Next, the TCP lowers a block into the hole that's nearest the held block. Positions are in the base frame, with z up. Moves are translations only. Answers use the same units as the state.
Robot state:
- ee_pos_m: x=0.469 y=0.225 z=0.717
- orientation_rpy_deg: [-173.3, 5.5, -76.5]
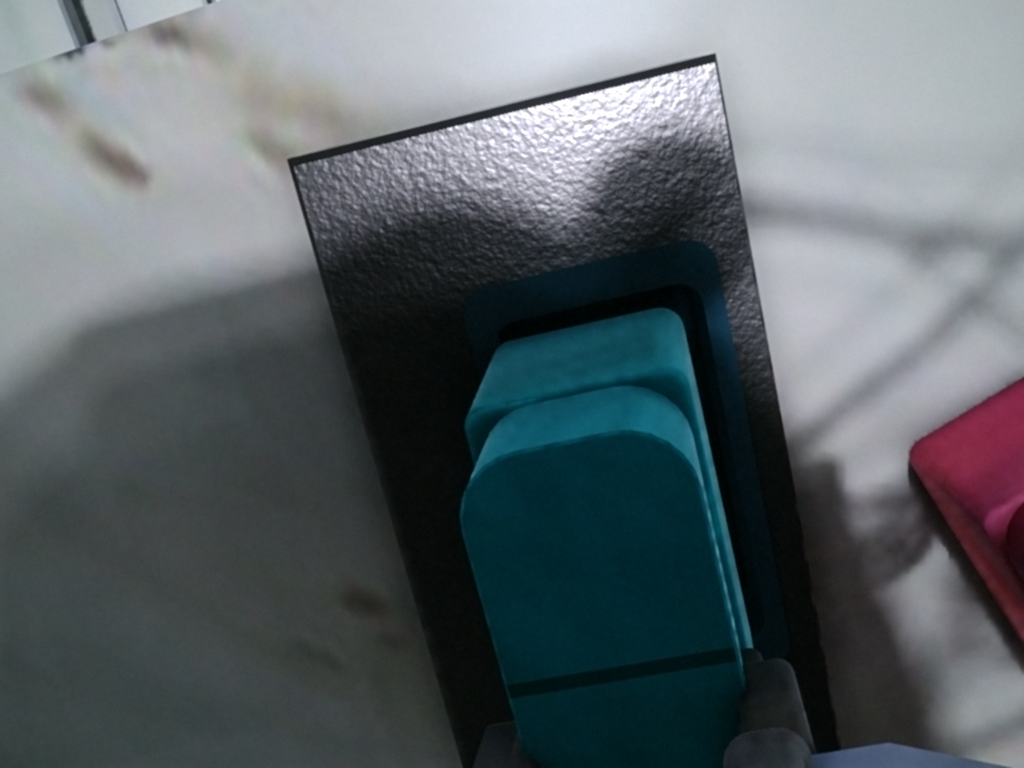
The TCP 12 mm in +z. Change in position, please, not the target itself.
x=0.000 y=0.000 z=0.012
